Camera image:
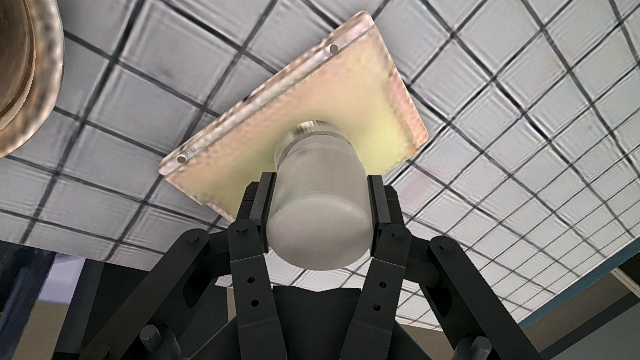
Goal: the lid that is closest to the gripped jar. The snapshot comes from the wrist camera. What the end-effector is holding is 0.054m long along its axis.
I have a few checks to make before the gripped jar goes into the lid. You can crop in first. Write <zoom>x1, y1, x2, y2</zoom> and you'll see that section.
<zoom>180, 90, 390, 300</zoom>
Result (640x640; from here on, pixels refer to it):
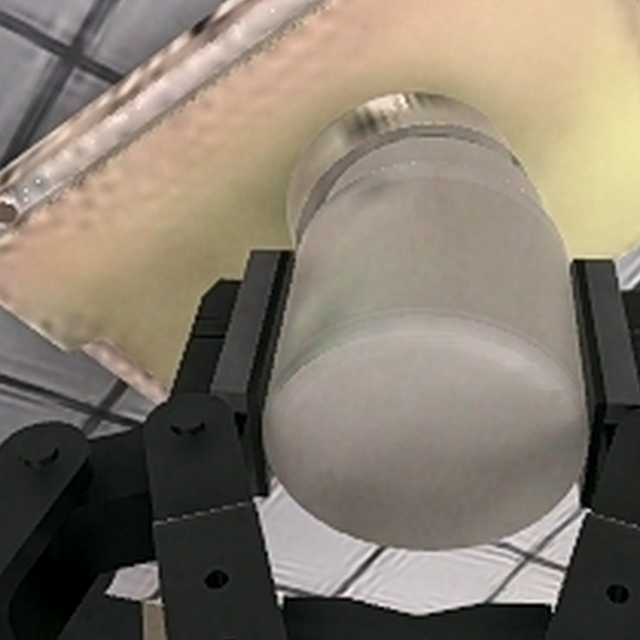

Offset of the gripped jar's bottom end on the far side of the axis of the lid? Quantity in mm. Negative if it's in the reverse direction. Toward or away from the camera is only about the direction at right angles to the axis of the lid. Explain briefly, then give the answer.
Leading end at (434,235), lid at (417,231)
Gap along the axis ≈ 7.5 mm
Pushed straight in, it lands at (424,213)
Its miss has a component of 14.5 px to the near side
Scale that way ≈ 4.17 px/mm
Offset = 14.5 / 4.17 = 3.5 mm
So: -3.5

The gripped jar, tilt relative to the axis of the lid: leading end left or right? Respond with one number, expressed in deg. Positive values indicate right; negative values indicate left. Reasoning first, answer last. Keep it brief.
Leading end at (434,235)
50 mm back along its center line: (425,434)
If it were straight, that would be at (520,428)
The difference has a component of 89.6 px left
At about 6.81 px/mm, that's 89.6 / 6.81 = 13.2 mm
Its tail end leans asin(13.2 / 50) = 15° that way, so its leading end points right
So: 15

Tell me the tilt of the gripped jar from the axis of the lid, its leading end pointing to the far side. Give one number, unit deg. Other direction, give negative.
6
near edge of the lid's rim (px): (379,145)
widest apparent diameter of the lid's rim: 222 px
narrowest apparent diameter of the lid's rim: 175 px
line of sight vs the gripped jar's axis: 36 deg
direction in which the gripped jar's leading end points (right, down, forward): [0.03, -0.61, 0.79]
